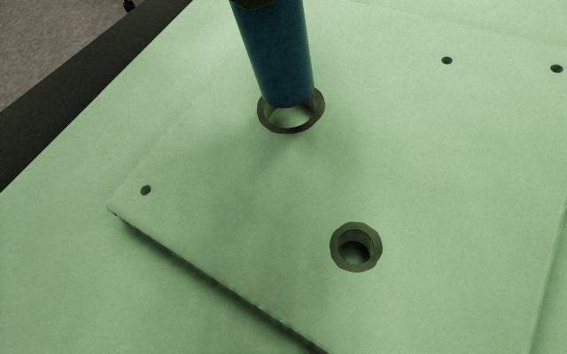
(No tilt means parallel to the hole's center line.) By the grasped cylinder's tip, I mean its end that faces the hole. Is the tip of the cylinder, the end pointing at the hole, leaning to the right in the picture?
Yes

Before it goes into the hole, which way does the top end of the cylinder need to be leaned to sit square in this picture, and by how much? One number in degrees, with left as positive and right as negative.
-1.9°

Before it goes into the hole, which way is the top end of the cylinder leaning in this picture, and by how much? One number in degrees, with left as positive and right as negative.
1.9°
